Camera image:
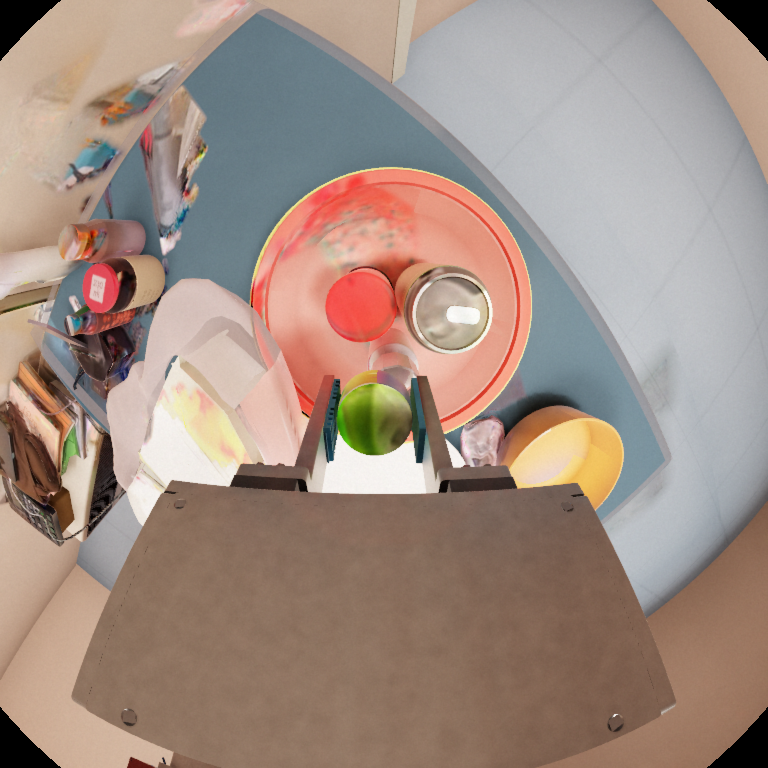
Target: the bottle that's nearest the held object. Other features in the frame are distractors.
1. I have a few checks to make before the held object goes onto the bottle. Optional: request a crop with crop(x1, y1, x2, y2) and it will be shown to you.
crop(270, 310, 460, 500)
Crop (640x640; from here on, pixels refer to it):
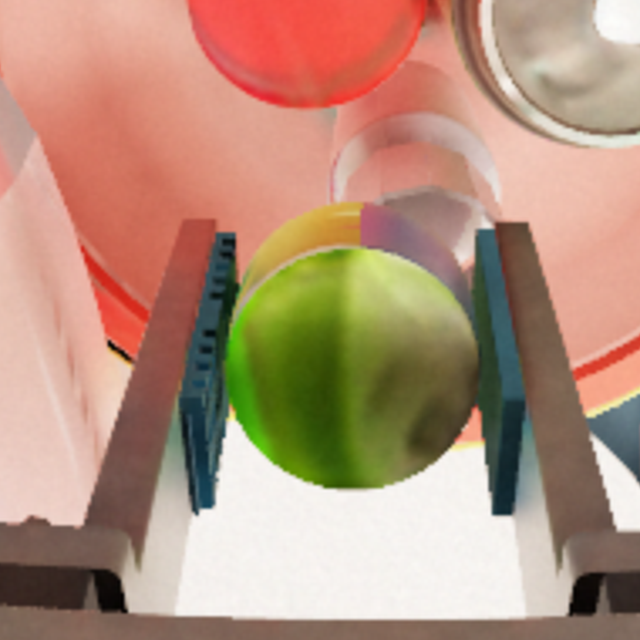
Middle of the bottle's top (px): (423, 272)
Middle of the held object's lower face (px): (354, 319)
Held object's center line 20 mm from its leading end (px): (353, 349)
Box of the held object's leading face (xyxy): [235, 200, 473, 432]
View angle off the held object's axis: 13 deg
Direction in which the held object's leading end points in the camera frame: [-0.02, -0.17, 0.99]
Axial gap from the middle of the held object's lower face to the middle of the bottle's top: 21.6 mm
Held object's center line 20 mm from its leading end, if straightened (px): (353, 372)
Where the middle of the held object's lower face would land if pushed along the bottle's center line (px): (355, 272)
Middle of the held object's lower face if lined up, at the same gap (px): (429, 319)

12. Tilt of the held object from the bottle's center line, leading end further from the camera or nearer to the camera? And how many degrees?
Further, 11 deg

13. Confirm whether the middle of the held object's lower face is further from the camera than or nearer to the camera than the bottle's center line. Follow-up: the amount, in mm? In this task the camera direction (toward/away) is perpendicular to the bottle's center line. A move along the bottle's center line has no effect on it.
Nearer, 0.8 mm
